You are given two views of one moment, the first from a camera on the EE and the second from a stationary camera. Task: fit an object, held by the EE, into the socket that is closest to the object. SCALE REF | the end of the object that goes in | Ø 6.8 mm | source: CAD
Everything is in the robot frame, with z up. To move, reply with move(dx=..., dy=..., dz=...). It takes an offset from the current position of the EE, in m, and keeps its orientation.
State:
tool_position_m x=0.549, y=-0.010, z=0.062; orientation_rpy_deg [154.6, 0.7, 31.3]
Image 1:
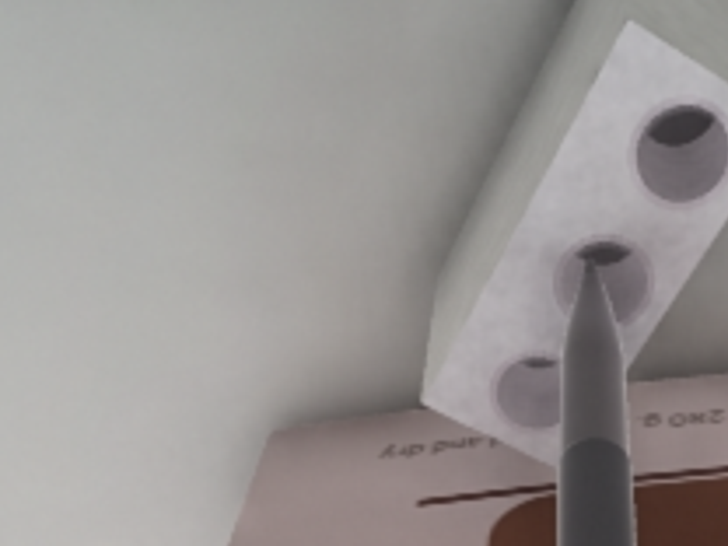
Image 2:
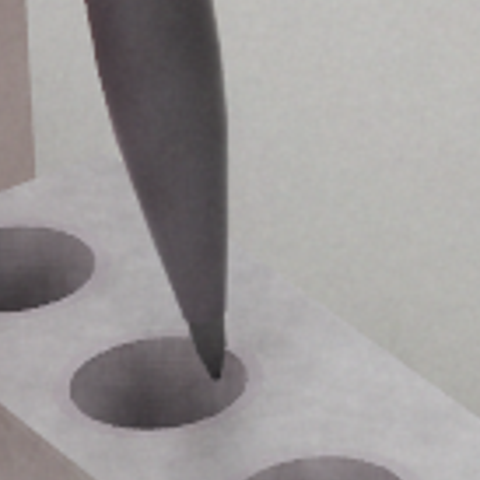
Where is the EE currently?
x=0.549, y=-0.010, z=0.062
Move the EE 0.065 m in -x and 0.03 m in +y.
move(dx=-0.065, dy=0.030, dz=0.000)
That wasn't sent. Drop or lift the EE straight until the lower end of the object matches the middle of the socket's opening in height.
move(dx=0.000, dy=0.000, dz=0.000)
